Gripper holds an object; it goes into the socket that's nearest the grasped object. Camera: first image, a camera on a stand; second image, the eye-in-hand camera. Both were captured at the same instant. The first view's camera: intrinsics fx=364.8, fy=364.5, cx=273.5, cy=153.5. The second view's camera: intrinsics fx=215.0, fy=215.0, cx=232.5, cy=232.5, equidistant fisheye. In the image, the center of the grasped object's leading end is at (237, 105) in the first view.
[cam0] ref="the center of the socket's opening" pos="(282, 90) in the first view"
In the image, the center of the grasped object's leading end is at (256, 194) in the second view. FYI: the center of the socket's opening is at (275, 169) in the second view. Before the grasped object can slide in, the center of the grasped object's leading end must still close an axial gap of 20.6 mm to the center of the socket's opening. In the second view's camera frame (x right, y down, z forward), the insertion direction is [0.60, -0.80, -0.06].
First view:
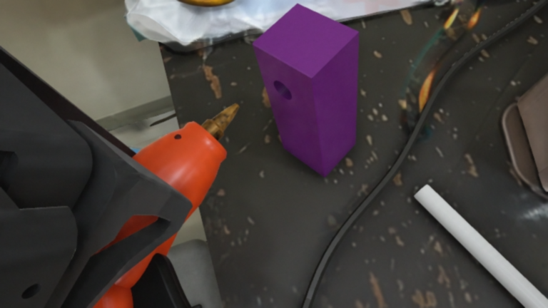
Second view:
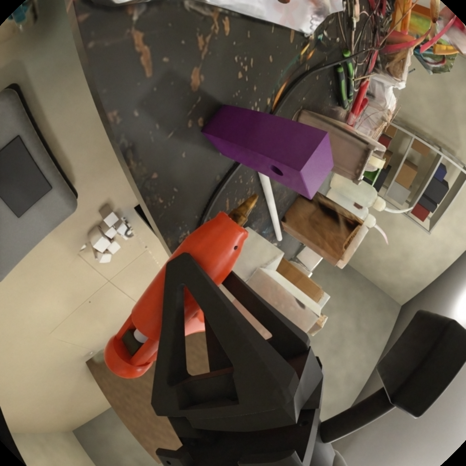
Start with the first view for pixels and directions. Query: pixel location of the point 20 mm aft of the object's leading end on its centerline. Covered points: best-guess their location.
(206, 137)
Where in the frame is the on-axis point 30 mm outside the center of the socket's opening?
(237, 134)
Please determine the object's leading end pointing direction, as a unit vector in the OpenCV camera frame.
[0.66, -0.72, 0.20]
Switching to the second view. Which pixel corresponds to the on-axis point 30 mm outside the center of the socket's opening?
(246, 209)
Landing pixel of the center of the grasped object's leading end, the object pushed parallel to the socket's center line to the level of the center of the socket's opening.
(278, 166)
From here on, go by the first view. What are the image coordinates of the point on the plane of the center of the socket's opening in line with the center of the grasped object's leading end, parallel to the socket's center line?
(268, 75)
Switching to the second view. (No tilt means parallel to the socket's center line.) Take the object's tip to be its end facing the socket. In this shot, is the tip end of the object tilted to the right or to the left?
It's tilted to the right.
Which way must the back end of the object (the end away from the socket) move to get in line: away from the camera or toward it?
Toward it
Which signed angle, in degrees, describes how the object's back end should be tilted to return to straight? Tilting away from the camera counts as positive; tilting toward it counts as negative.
-2°
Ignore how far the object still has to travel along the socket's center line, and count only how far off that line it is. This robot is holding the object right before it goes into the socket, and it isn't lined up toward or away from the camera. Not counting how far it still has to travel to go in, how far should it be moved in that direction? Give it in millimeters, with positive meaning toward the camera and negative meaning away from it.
-9.2 mm
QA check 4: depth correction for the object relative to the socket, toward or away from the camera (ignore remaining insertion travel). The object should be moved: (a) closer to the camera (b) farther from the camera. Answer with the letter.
b
